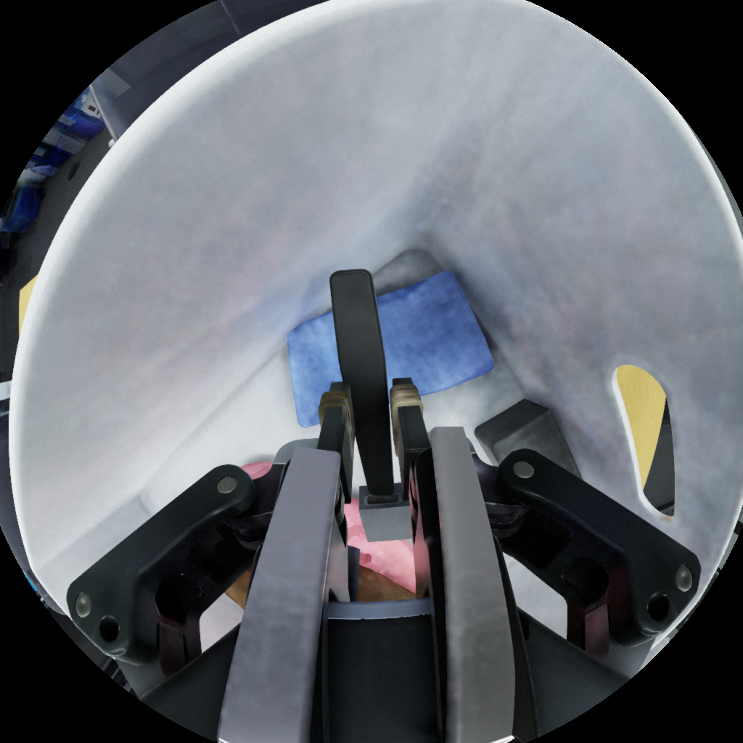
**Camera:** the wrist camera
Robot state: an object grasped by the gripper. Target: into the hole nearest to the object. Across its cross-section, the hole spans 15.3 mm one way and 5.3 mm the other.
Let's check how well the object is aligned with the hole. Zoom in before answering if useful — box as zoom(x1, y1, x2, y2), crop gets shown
zoom(310, 410, 430, 530)
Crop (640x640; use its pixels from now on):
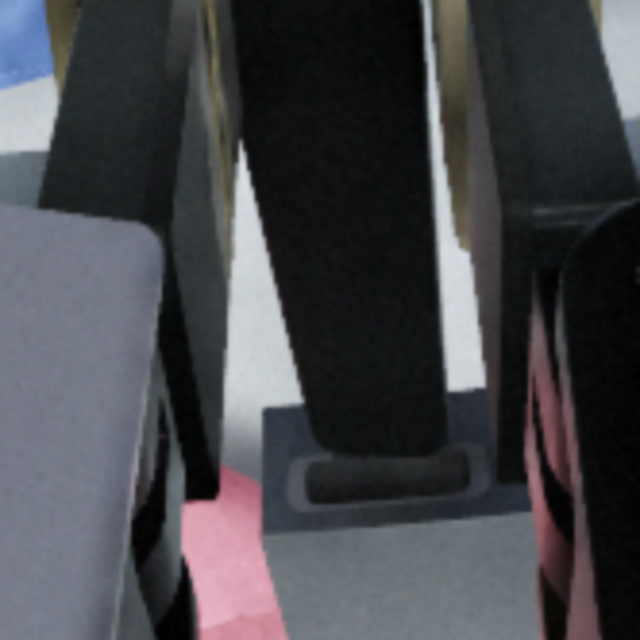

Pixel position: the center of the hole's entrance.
(387, 477)

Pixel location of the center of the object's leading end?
(384, 445)

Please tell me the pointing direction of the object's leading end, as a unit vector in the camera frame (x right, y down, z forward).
[0.11, 0.87, 0.48]

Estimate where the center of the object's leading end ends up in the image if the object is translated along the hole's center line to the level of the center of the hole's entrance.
(386, 456)

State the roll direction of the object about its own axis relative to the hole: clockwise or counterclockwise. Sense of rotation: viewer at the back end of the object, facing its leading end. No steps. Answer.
clockwise

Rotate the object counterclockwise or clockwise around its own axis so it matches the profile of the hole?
counterclockwise

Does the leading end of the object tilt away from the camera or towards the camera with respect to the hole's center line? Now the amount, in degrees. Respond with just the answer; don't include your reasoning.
1.0° away

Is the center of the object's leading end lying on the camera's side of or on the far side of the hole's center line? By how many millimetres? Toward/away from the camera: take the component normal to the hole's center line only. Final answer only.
2.5 mm to the far side

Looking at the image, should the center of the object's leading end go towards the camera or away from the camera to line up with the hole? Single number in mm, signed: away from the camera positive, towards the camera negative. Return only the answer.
-2.5
